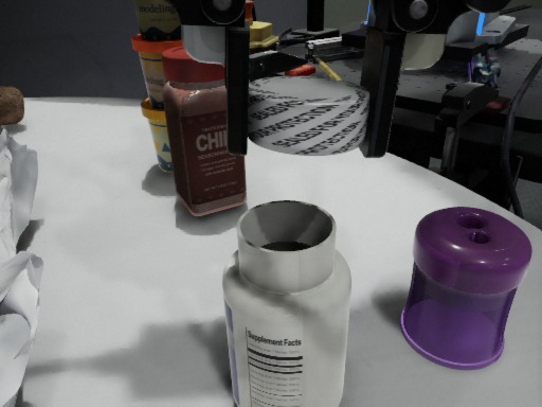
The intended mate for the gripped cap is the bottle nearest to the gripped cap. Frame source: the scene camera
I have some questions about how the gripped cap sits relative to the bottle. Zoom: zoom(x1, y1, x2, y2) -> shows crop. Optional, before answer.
zoom(120, 20, 420, 320)
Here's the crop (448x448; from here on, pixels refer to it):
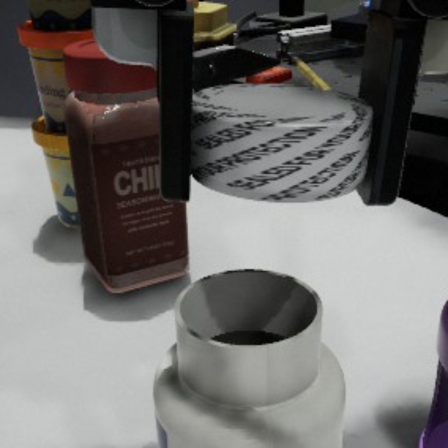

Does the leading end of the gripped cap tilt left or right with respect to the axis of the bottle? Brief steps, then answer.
Leading end at (275, 173)
10 mm back along its center line: (278, 129)
If it were straight, that would be at (275, 130)
The difference has a component of 2.6 px right
At about 4.6 px/mm, that's 2.6 / 4.6 = 0.6 mm
Its rear end leans asin(0.6 / 10) = 3° that way, so its leading end points left
So: left

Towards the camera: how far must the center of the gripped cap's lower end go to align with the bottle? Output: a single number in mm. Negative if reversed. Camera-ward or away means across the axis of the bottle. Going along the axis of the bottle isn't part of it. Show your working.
Leading end at (275, 173), bottle at (248, 305)
Gap along the axis ≈ 26.1 mm
Pushed straight on, it lands at (273, 274)
Its miss has a component of 30.7 px farther from the camera
Scale that way ≈ 2.19 px/mm
Offset = 30.7 / 2.19 = 14.0 mm
So: +14.0

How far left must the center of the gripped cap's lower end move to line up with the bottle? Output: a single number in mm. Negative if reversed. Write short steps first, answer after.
Leading end at (275, 173), bottle at (248, 305)
Gap along the axis ≈ 26.1 mm
Pushed straight on, it lands at (273, 274)
Its miss has a component of 25.4 px right
Scale that way ≈ 4.26 px/mm
Offset = 25.4 / 4.26 = 6.0 mm
So: +6.0

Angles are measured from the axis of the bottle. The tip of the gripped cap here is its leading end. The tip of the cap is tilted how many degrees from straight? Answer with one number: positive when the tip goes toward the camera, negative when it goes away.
+3°

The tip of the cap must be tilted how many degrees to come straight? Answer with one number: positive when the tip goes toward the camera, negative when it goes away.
-3°

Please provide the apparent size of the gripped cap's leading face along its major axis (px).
174

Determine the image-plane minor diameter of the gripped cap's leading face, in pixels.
55

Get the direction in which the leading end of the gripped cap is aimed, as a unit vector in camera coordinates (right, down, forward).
[-0.04, 0.89, 0.44]

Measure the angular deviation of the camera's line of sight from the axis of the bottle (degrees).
58

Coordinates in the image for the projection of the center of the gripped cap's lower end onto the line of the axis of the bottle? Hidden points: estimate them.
(247, 198)
